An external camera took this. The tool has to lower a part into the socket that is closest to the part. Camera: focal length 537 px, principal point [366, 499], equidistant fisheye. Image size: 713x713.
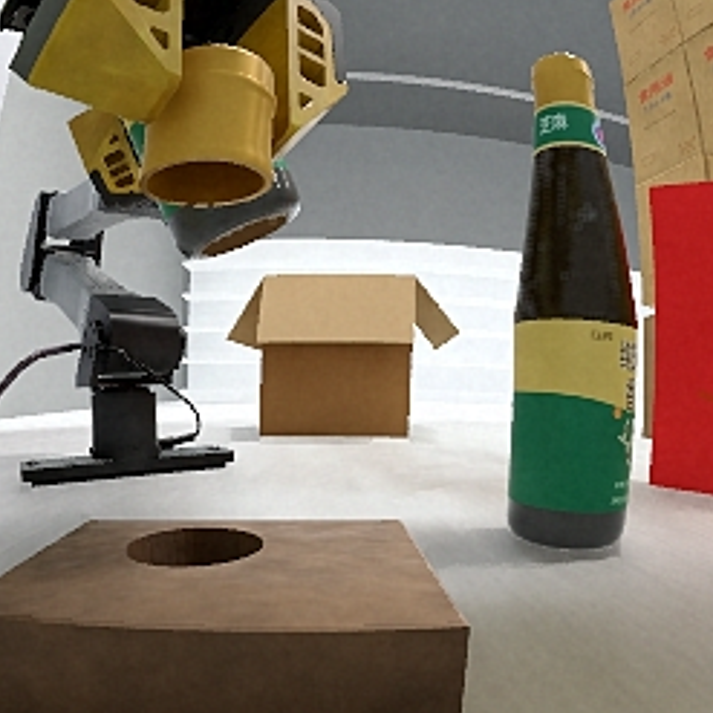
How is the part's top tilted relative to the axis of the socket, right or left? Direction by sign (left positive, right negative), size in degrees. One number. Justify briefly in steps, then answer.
Leading end at [205, 184]
30 mm back along its center line: [212, 86]
If it were straight, that would be at [215, 86]
The difference has a component of 3.2 px left
At about 3.79 px/mm, that's 3.2 / 3.79 = 0.8 mm
Its top leans asin(0.8 / 30) = 2° that way, so its leading end points right
Answer: 2
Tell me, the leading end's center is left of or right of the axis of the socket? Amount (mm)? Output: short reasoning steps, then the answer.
Leading end at [205, 184], socket at [193, 544]
Gap along the axis ≈ 92.2 mm
Pushed straight in, it lands at [203, 550]
Its miss has a component of 9.1 px right
Scale that way ≈ 3.83 px/mm
Offset = 9.1 / 3.83 = 2.4 mm
Answer: 2.4 mm right
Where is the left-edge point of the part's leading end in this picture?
[137, 186]
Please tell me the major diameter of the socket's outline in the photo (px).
140
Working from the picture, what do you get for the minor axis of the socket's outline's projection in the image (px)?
39
